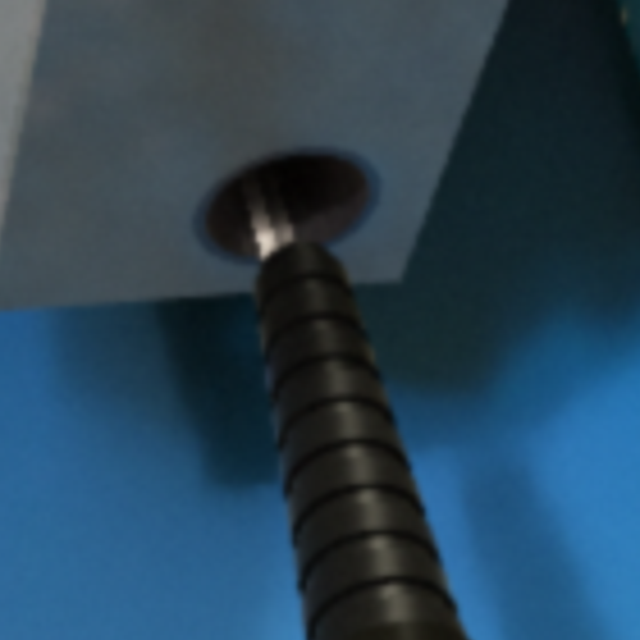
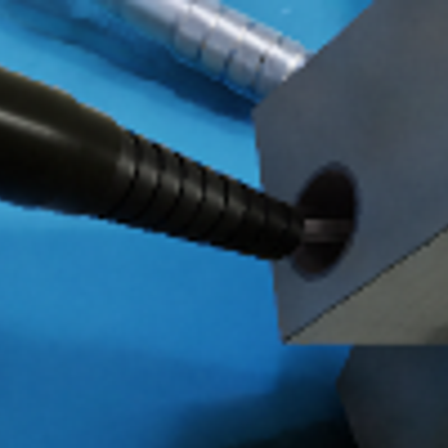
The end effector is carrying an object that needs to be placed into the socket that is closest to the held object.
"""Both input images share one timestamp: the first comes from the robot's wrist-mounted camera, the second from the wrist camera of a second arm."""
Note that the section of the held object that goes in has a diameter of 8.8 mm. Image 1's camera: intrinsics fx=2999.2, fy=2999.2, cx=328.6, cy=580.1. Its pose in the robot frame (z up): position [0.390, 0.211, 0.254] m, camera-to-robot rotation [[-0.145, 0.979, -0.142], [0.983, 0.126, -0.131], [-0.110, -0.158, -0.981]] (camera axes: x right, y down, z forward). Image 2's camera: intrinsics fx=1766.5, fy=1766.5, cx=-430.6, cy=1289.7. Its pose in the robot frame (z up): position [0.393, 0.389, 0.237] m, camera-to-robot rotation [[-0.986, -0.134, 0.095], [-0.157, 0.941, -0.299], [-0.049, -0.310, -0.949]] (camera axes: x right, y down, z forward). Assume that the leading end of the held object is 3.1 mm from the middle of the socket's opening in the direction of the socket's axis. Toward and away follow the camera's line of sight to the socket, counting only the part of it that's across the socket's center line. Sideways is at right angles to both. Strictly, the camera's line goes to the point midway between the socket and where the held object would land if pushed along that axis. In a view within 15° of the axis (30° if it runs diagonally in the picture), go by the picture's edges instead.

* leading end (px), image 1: [296, 267]
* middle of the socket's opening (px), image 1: [287, 207]
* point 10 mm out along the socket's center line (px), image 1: [323, 329]
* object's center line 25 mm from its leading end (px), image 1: [361, 542]
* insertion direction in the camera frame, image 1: [-0.24, -0.85, 0.46]
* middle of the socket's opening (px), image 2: [322, 222]
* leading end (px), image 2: [289, 236]
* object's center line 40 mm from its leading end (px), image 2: [62, 157]
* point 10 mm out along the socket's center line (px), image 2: [259, 221]
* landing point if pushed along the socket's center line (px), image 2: [308, 236]
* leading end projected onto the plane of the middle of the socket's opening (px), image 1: [285, 230]

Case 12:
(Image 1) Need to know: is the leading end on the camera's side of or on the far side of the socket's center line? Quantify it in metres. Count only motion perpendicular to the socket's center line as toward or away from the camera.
far side, 0.0026 m

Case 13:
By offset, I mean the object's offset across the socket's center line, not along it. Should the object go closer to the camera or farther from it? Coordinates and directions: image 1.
Closer

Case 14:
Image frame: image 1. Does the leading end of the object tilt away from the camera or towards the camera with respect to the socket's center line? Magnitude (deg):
away, 12°

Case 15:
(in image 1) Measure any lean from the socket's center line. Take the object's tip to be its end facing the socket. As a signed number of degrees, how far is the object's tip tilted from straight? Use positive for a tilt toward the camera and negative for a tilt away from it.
-12°

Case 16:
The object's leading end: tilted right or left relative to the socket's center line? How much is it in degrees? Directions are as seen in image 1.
right, 2°

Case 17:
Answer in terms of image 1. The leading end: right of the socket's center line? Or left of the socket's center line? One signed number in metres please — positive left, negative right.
0.0006

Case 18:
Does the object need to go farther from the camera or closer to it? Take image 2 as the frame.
Closer to the camera, by 2.1 mm.

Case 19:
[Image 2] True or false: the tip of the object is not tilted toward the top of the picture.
True

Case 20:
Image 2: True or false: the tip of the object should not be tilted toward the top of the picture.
False
